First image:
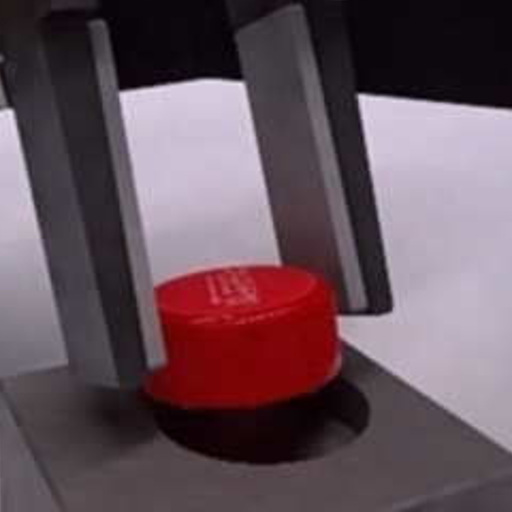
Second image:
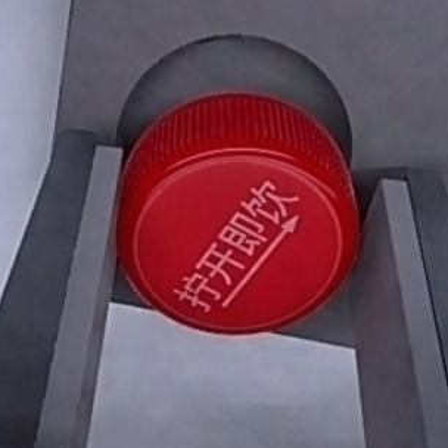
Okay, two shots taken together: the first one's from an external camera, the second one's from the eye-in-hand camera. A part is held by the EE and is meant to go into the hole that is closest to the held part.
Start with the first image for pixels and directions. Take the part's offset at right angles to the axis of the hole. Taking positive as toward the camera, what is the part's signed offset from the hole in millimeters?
-3.3 mm

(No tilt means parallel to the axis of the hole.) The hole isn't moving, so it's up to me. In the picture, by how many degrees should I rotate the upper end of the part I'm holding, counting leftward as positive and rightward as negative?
-5.0°

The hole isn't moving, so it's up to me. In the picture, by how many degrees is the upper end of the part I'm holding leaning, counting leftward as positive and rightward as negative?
5.0°

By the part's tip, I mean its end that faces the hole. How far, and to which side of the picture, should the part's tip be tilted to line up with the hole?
5.0° to the left

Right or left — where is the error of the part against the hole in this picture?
Left

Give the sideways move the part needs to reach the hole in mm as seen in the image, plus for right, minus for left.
+2.9 mm

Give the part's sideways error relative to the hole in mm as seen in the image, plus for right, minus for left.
-2.9 mm

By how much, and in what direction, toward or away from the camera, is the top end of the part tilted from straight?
4.6° away from the camera

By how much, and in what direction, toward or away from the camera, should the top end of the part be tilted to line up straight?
4.6° toward the camera
